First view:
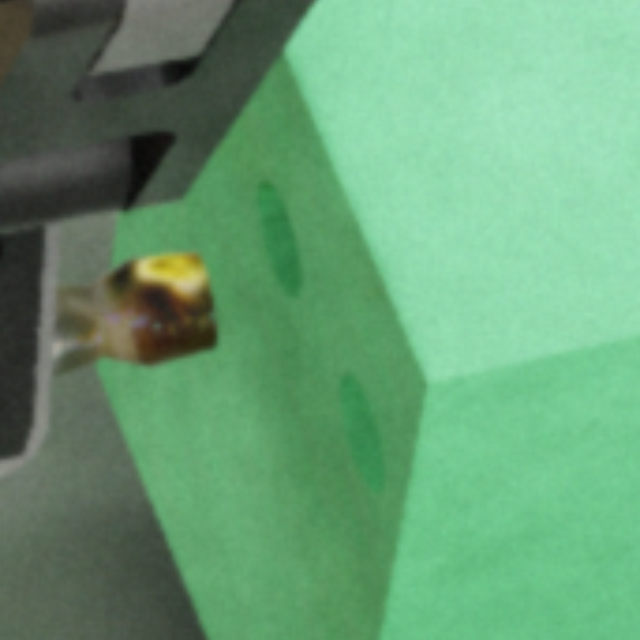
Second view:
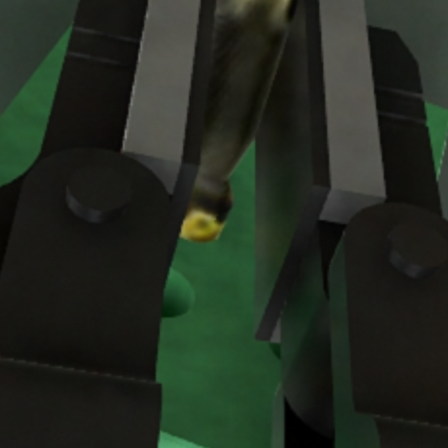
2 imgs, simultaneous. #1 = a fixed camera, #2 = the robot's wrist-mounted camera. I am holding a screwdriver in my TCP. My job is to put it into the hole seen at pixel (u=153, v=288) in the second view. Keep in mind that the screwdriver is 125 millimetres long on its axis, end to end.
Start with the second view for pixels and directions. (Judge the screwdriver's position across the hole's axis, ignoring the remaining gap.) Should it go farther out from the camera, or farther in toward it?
Farther in toward the camera, 7.8 mm.

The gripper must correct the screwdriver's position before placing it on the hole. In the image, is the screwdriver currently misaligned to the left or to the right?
To the right

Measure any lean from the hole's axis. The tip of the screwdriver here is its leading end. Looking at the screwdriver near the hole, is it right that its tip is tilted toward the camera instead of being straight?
No
